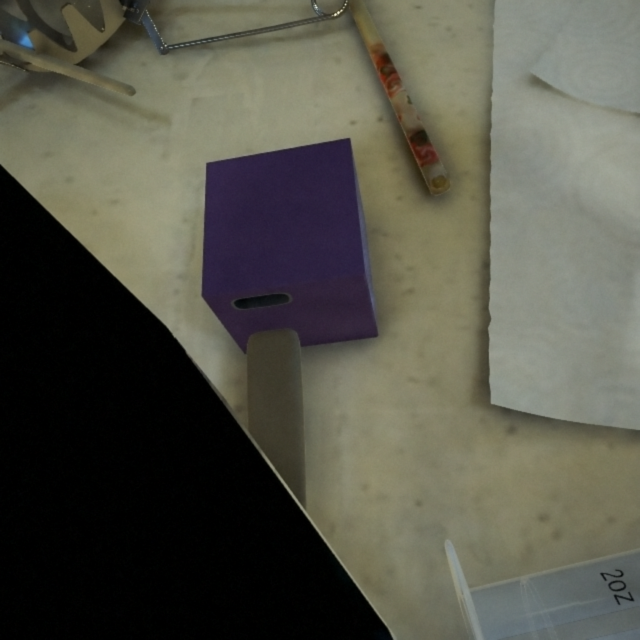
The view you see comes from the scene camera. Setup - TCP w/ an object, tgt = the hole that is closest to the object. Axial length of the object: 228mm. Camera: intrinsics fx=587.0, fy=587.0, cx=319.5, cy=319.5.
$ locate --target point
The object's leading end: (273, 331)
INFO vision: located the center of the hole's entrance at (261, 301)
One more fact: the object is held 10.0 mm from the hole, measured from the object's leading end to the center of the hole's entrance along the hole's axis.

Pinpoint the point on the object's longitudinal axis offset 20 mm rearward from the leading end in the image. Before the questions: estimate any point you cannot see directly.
(275, 401)

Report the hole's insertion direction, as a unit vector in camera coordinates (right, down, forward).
[-0.06, -0.89, 0.45]

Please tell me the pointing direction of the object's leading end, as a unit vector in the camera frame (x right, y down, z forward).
[-0.06, -0.91, 0.41]

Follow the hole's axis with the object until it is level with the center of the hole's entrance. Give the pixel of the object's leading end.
(272, 299)

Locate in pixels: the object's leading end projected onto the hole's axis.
(262, 333)

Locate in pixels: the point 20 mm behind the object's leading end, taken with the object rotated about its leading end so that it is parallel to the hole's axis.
(274, 400)

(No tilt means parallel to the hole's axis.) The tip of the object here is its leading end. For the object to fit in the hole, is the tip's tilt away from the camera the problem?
No

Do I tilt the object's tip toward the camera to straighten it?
No.

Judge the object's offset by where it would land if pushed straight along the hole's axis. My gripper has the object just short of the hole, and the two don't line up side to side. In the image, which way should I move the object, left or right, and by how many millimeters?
Left, 3.0 mm
